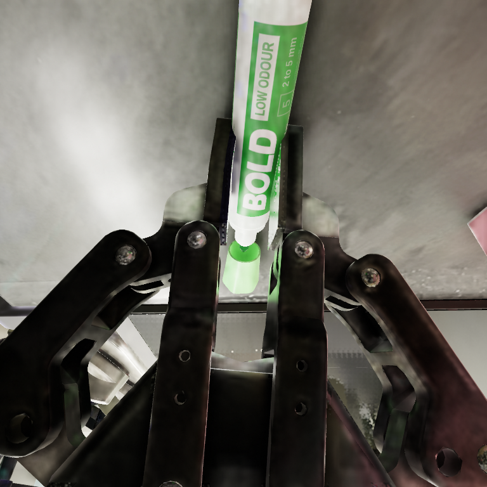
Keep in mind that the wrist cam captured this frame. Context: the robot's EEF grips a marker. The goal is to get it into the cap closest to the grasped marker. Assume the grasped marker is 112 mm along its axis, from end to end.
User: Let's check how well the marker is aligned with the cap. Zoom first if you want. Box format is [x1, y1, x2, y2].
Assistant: [180, 190, 280, 290]
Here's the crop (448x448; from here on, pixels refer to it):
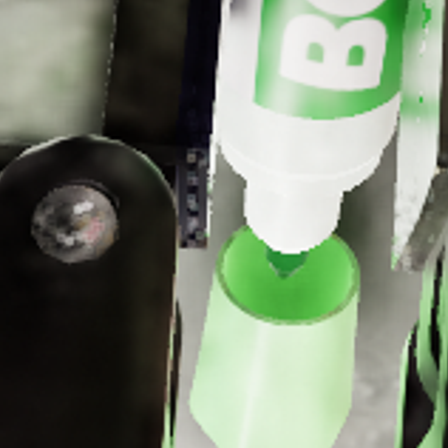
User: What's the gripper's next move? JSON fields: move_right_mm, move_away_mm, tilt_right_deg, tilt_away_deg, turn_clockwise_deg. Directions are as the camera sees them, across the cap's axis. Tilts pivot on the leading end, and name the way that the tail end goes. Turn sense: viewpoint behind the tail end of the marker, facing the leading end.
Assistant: {"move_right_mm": 0.4, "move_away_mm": 1.9, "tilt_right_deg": 0, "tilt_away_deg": 0, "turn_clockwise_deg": 0}
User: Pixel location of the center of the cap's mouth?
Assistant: (288, 270)
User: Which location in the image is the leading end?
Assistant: (283, 273)
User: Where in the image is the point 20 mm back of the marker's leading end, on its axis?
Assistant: (301, 132)
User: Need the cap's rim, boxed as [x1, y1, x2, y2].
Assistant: [222, 221, 353, 321]
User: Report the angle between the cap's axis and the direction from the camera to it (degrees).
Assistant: 42
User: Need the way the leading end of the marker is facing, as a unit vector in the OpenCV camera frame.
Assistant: [-0.08, 0.67, 0.74]
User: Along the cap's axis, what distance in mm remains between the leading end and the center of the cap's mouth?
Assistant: 2 mm
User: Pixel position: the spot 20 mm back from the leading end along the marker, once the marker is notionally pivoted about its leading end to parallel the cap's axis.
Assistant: (302, 131)
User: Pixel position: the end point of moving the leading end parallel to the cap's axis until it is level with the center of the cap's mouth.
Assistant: (282, 283)
